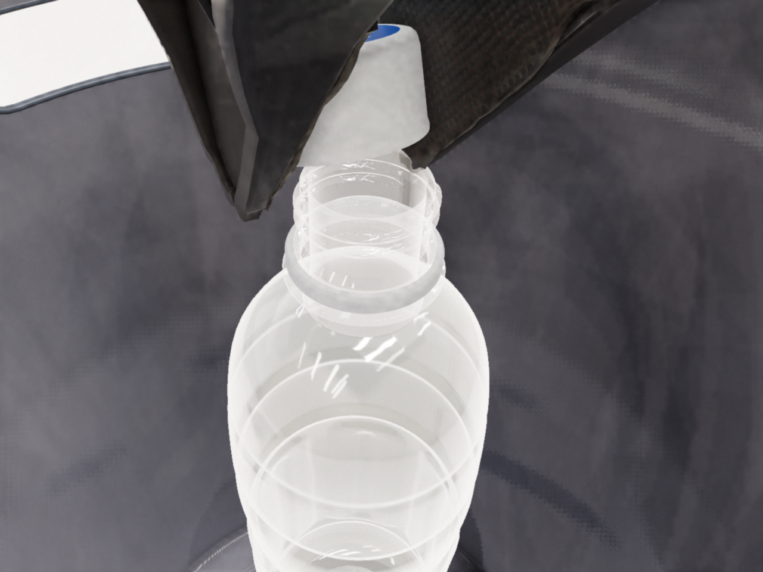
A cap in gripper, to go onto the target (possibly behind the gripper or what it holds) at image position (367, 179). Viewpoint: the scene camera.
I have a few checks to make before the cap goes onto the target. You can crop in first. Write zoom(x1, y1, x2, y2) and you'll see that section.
zoom(210, 10, 520, 320)
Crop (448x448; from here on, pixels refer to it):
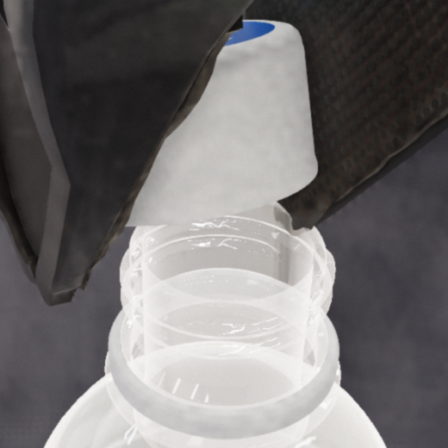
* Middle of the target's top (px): [228, 244]
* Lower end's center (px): [188, 184]
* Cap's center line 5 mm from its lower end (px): [182, 142]
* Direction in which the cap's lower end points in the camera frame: [0.12, 0.88, 0.46]
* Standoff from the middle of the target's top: 7.7 mm
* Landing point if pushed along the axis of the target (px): [188, 237]

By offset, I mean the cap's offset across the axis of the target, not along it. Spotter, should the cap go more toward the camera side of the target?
Yes

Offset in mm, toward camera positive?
-1.3 mm

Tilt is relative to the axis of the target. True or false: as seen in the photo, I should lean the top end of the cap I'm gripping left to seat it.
False

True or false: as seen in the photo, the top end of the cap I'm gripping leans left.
True

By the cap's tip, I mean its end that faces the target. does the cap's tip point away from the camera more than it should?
no
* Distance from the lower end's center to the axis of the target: 5.2 mm
